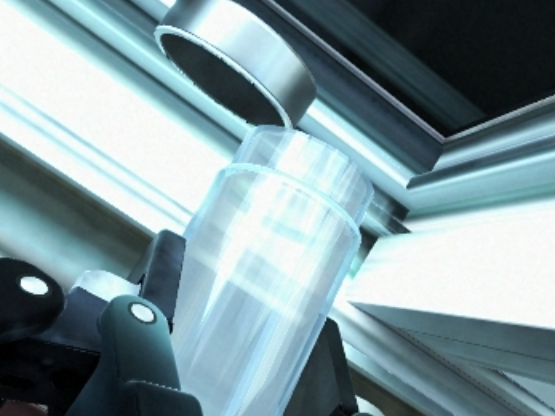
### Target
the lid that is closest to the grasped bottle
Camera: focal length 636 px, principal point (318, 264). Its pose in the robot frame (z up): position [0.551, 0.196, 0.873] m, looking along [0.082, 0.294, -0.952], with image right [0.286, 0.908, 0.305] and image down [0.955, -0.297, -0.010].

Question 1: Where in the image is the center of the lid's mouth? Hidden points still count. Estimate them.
(223, 85)
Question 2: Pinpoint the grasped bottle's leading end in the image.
(309, 167)
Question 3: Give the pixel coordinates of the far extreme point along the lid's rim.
(218, 103)
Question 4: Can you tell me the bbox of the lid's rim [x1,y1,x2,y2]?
[160, 32, 285, 132]
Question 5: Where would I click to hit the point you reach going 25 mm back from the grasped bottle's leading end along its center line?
(270, 246)
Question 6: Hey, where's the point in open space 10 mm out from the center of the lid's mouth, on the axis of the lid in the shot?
(202, 115)
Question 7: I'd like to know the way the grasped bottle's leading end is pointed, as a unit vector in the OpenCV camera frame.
[0.41, -0.87, 0.27]
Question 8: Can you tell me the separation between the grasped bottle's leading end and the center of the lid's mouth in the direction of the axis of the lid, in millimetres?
5.3
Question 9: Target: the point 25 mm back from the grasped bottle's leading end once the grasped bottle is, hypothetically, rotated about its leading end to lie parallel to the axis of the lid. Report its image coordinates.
(258, 243)
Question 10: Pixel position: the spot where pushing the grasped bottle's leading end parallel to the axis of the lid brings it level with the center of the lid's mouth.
(319, 152)
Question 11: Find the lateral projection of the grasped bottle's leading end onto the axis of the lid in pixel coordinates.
(212, 101)
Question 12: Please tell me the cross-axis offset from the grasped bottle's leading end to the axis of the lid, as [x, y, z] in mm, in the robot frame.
[-24.4, -19.3, -5.2]
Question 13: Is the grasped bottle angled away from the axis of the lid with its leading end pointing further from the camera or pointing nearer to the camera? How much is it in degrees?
10.8° further
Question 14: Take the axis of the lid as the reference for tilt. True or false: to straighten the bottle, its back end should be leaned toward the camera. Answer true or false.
false
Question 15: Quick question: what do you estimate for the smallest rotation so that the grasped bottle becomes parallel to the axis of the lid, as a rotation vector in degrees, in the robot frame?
[8, 7, -6]
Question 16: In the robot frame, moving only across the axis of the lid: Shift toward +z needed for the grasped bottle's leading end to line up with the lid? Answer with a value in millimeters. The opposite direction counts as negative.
-5.2
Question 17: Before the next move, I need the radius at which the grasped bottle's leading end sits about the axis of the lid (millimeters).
31.5
